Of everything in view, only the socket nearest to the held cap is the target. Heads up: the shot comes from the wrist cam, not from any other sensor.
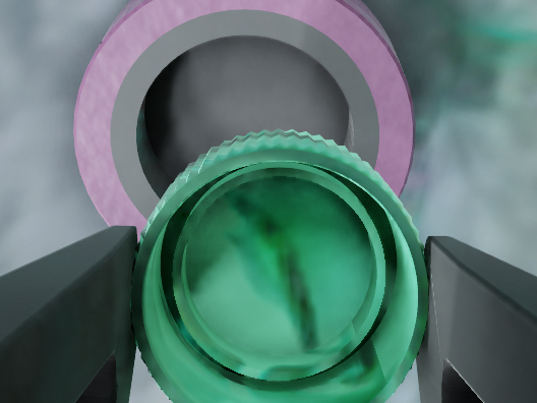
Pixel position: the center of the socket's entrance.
[245, 139]
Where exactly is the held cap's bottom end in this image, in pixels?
[278, 259]
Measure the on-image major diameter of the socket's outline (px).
217 px
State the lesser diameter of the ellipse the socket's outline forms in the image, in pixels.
201 px
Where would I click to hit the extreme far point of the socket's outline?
[242, 237]
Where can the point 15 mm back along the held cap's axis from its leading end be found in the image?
[280, 293]
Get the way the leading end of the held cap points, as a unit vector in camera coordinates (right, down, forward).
[-0.03, -0.01, 1.00]
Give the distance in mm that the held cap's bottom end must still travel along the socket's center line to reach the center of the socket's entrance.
38 mm
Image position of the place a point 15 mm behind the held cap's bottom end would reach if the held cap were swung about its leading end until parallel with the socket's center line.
[279, 331]
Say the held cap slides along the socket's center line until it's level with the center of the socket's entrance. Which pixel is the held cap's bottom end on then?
[277, 139]
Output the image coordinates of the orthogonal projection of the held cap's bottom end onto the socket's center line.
[236, 260]
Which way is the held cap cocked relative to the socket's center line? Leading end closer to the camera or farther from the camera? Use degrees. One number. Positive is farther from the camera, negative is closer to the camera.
16
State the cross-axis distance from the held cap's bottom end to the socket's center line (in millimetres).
5 mm
